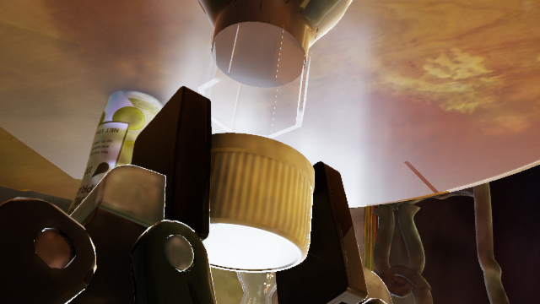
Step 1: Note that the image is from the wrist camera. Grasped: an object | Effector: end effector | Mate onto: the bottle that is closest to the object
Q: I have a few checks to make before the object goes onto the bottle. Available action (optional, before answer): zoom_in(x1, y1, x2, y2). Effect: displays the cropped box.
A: zoom_in(150, 0, 440, 290)
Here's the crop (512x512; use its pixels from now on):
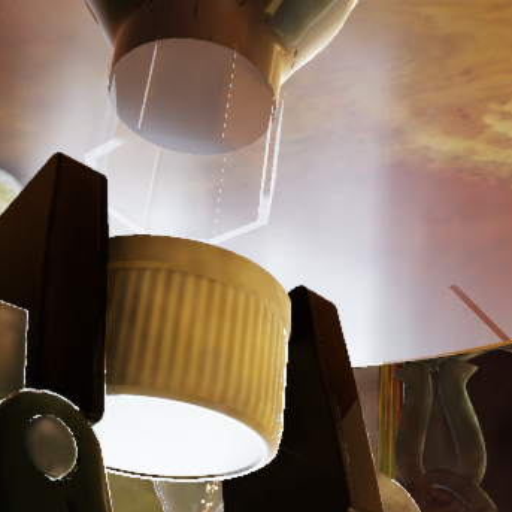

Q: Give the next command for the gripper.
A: Move the object 1 mm left and 4 mm to the near side. Then guide it straight on.
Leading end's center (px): x=167, y=301
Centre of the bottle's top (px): x=177, y=190
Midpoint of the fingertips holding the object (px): x=161, y=268
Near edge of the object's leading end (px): x=179, y=235
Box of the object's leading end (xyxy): [45, 233, 291, 355]
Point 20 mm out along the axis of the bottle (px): x=155, y=316

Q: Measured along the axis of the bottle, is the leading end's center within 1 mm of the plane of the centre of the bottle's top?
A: No
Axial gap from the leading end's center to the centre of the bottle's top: 15 mm
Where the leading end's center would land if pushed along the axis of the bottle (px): x=183, y=208
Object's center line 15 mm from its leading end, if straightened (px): x=150, y=404
